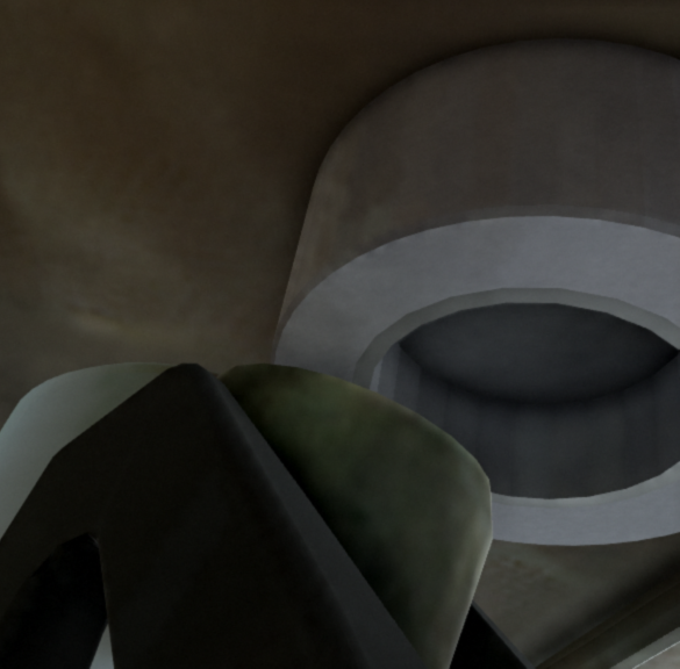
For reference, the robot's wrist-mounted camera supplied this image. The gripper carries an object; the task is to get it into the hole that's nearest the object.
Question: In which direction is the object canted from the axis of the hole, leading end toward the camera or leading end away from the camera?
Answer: toward
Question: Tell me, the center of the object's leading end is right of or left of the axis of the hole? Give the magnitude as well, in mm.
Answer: left, 13.4 mm
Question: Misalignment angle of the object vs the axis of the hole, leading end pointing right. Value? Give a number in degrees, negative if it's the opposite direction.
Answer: 13.0
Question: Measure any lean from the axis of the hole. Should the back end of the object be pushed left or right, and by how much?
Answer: Right, 13.0°
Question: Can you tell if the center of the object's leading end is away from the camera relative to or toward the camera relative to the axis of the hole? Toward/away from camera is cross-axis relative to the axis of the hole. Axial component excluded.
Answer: toward
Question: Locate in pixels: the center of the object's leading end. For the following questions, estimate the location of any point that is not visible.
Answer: [346, 445]
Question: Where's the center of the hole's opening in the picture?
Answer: [530, 412]
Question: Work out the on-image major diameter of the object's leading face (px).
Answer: 313 px
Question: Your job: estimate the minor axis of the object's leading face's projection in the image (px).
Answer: 112 px
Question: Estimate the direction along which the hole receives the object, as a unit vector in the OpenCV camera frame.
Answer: [0.22, -0.75, 0.62]
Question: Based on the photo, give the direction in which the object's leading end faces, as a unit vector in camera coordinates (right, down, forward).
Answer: [0.41, -0.81, 0.41]
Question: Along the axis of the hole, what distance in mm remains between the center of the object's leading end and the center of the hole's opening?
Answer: 6.7 mm
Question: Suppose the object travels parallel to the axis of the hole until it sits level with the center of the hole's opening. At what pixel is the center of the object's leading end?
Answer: [358, 376]
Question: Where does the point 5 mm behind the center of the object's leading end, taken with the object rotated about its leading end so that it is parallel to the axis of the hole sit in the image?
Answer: [335, 503]
